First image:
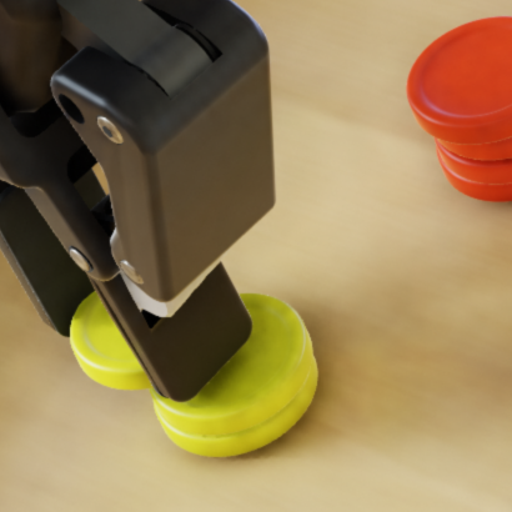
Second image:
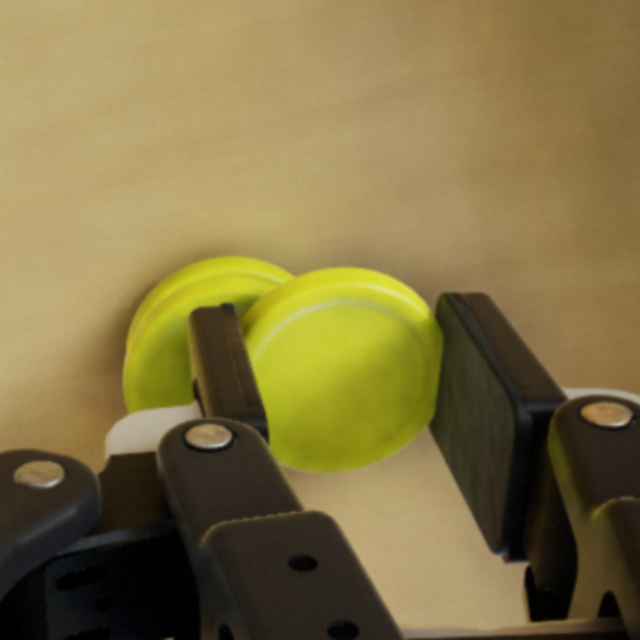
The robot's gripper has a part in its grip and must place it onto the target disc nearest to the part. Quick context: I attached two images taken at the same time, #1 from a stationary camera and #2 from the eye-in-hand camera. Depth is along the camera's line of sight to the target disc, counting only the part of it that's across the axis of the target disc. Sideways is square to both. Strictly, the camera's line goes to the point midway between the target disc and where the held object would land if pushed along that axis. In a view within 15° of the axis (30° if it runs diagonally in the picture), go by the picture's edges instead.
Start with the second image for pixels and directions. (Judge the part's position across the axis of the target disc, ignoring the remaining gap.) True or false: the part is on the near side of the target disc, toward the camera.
True
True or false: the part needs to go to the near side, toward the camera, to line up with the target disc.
False
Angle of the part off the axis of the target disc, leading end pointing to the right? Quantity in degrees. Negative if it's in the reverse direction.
-0.3
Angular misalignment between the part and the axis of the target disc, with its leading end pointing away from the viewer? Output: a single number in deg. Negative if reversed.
-3.4
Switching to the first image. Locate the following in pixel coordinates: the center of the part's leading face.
(157, 332)
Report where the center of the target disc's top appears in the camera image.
(224, 353)
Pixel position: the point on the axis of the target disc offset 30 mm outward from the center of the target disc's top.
(171, 244)
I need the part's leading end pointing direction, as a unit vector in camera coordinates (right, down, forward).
[0.26, 0.73, 0.63]
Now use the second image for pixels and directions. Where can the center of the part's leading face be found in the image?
(331, 364)
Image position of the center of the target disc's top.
(230, 388)
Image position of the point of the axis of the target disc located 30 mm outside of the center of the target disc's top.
(248, 498)
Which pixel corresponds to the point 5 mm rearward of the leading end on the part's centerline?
(337, 382)
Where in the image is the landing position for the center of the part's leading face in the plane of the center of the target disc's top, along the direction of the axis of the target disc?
(329, 359)
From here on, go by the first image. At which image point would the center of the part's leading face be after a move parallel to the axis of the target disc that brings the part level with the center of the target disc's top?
(160, 338)
